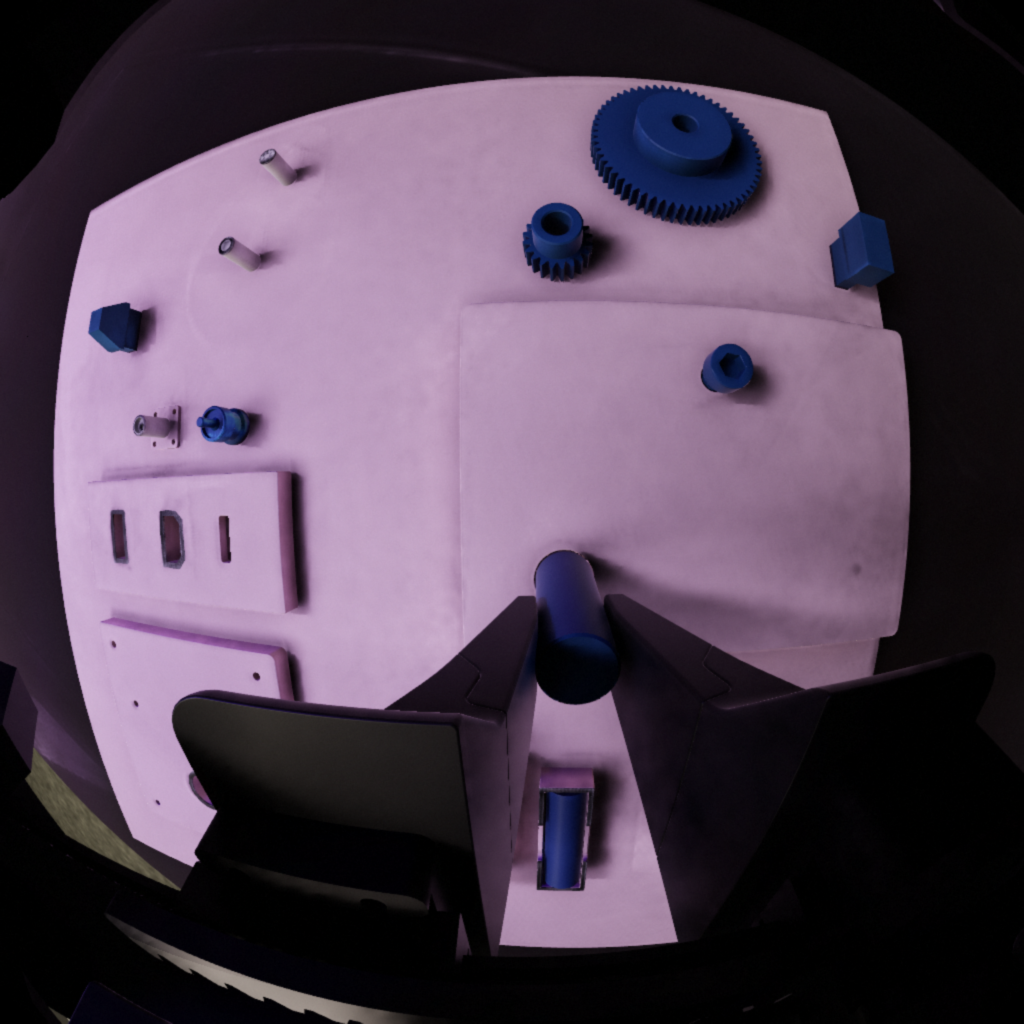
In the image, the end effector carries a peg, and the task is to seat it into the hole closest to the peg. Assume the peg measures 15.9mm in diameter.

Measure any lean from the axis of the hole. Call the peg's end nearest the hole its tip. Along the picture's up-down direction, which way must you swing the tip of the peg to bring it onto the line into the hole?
Downward

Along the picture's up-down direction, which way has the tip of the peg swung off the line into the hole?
Upward

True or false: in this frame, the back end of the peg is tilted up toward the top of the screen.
False

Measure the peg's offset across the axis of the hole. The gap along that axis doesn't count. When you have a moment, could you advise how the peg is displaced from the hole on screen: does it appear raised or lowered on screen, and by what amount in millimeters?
Raised, 2 mm

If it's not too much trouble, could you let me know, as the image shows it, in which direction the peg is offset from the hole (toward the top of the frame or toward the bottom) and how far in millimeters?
Toward the top of the frame, 2 mm

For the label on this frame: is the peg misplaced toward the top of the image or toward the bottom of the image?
Top

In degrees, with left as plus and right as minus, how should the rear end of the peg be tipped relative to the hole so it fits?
+3°

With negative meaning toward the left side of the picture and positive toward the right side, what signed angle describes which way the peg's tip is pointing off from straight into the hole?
-3°

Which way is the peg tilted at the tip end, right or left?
Left
